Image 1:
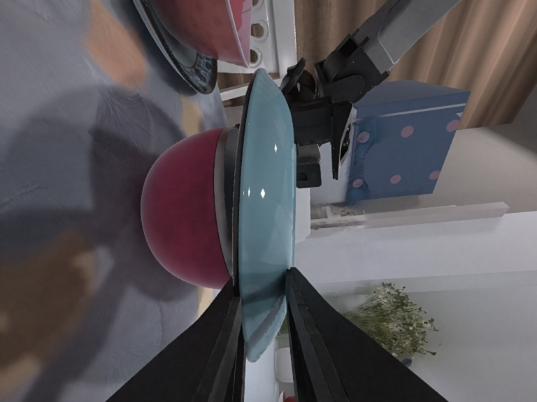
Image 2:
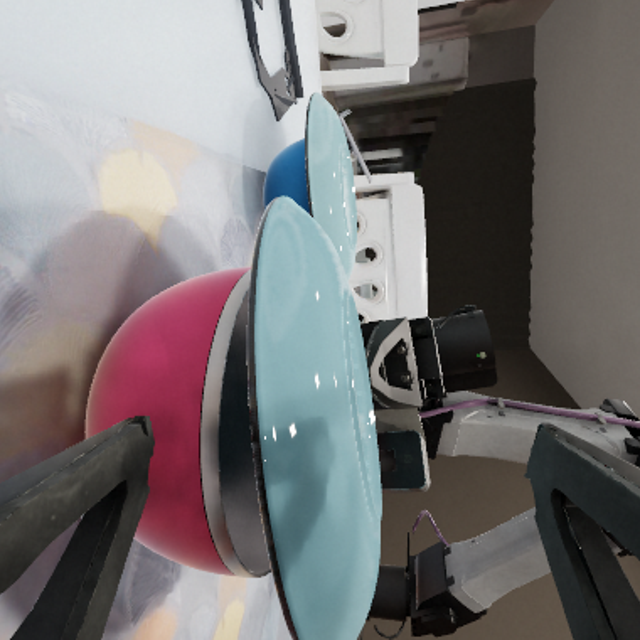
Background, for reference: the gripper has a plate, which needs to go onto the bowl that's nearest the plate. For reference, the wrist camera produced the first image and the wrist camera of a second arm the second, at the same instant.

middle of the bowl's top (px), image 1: (249, 206)
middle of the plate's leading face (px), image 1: (265, 210)
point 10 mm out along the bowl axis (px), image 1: (261, 204)
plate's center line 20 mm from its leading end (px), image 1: (292, 211)
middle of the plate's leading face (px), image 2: (318, 402)
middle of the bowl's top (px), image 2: (282, 407)
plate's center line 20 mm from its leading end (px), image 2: (362, 397)
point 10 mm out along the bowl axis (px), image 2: (304, 407)
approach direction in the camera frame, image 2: [-0.98, 0.04, 0.21]
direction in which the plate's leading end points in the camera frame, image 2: [-0.98, 0.15, 0.15]
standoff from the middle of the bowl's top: 14 mm
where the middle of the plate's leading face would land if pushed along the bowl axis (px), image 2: (288, 401)
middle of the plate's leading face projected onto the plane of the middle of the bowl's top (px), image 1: (247, 212)

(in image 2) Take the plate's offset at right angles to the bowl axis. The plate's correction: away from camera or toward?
Toward the camera.

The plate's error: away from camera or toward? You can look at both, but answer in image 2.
Away from the camera.

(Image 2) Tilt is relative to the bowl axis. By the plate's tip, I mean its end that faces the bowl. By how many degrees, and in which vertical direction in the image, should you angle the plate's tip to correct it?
7° up

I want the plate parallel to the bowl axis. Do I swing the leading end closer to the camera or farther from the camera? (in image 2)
farther
